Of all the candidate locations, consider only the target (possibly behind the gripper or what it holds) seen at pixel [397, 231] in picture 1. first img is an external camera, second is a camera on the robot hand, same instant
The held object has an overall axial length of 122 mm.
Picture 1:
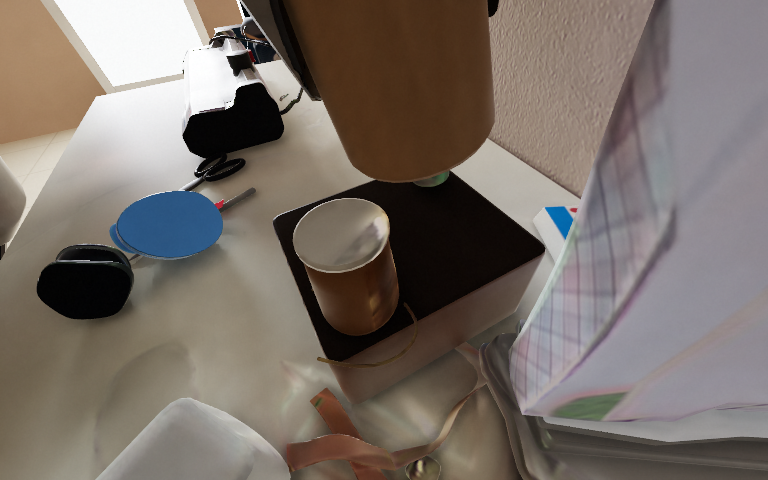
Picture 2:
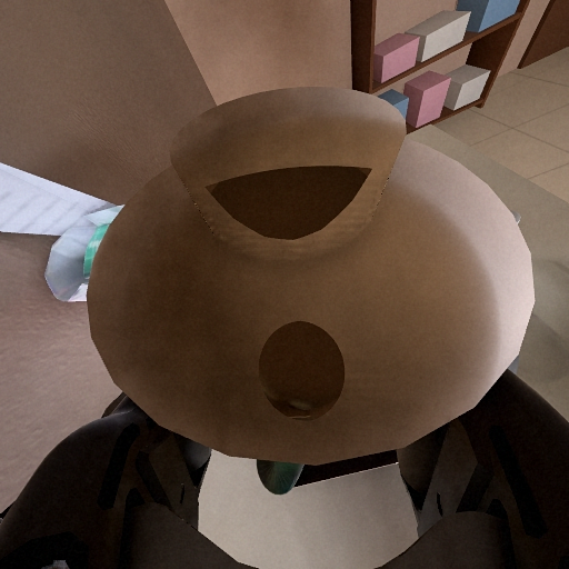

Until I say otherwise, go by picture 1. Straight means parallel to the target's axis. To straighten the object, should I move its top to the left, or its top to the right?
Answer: Top to the right
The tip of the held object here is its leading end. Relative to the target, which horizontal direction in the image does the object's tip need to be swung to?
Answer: Left
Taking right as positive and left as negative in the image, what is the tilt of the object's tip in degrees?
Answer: 13°
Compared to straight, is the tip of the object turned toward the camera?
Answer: No
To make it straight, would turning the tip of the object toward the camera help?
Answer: Yes
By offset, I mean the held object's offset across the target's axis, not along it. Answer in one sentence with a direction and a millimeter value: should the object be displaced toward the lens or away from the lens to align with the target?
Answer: It should be displaced 13 mm away from the lens.
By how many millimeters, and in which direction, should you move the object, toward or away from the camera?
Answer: 13 mm away from the camera
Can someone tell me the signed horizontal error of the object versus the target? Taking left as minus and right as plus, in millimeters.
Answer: +12 mm
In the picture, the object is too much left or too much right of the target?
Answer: Too much right
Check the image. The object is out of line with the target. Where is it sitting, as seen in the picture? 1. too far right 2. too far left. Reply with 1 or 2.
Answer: 1
